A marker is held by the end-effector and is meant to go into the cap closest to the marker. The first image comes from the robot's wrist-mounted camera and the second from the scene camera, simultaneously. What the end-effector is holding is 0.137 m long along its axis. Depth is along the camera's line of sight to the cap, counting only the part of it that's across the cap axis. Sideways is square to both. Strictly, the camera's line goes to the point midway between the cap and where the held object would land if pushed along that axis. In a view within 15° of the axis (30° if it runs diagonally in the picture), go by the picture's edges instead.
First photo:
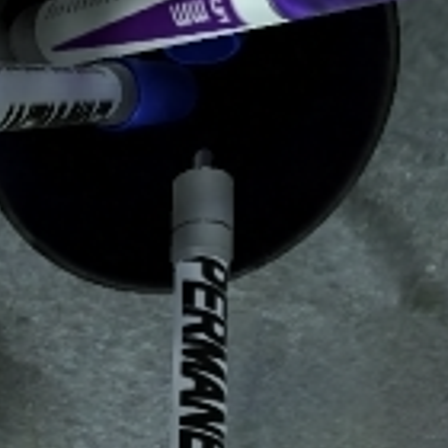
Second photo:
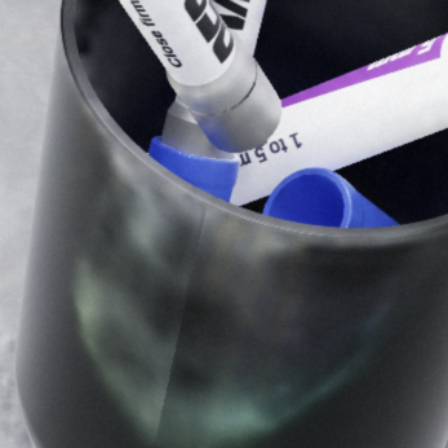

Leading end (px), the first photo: x=203, y=149
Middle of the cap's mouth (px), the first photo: x=202, y=47
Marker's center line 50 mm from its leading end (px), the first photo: x=199, y=374
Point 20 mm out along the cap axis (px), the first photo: x=201, y=142
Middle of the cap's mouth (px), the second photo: x=306, y=214
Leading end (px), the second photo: x=260, y=143
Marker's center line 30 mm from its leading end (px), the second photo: x=192, y=41
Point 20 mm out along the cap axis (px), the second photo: x=248, y=173
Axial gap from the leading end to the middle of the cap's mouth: 23.5 mm
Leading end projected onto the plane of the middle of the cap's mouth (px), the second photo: x=327, y=193
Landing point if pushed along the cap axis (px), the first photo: x=204, y=35
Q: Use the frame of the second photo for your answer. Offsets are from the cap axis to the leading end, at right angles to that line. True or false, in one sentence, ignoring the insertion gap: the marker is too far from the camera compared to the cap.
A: False, it is not too far from the camera.
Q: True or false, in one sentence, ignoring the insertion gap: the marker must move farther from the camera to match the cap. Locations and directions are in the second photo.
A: True, it must move farther from the camera.
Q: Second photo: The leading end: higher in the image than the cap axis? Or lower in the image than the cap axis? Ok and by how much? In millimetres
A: Higher, 5.0 mm
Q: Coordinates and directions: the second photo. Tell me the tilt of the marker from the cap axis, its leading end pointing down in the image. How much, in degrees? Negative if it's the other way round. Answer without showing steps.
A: +12
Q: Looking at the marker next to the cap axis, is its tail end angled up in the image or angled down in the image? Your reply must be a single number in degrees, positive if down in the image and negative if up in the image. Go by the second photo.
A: -12
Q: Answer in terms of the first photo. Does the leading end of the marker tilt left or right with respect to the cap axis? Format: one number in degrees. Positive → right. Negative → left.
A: +1
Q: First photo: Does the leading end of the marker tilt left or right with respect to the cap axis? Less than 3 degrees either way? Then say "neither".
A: neither
